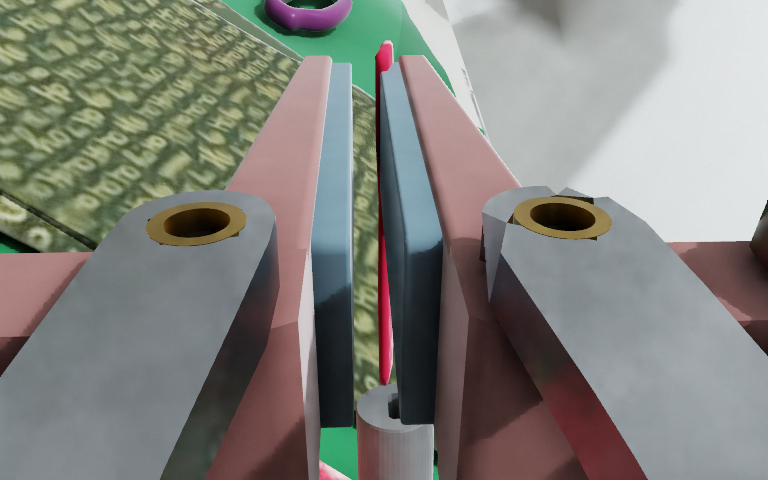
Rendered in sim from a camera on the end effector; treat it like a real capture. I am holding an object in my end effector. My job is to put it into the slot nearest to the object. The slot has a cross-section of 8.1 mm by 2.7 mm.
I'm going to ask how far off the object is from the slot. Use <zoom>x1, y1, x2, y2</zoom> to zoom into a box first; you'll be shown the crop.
<zoom>240, 230, 490, 480</zoom>
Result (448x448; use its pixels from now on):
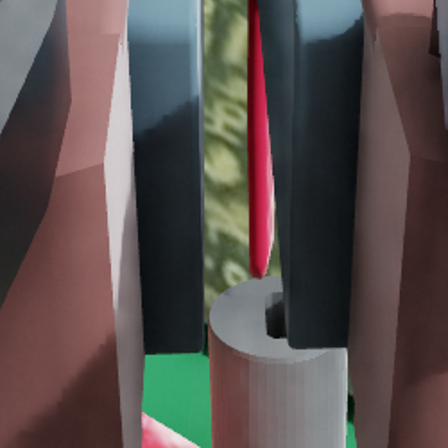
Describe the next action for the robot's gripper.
Tilt the object's rear end 4° further from the camera, pivoting on its leading end. Roll it 12° anticlockwise, as seen from its rear end. Shift the object 2 mm to the right and 5 mm nearer to the camera. Then slide it straight in.
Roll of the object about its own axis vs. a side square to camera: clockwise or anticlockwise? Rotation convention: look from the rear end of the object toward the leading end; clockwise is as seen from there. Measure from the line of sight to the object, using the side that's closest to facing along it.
clockwise
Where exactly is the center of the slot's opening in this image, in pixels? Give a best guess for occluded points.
(278,314)
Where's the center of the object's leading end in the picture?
(261,263)
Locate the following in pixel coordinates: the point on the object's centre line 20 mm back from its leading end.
(262,100)
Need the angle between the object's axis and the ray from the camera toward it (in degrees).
53°
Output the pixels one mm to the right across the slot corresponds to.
9.6
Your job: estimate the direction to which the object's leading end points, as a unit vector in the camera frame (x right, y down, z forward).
[0.00, 0.90, 0.44]
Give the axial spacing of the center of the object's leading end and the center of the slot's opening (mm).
3 mm
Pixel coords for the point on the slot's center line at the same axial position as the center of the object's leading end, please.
(277,287)
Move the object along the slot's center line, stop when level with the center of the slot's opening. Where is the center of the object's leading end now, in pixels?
(261,289)
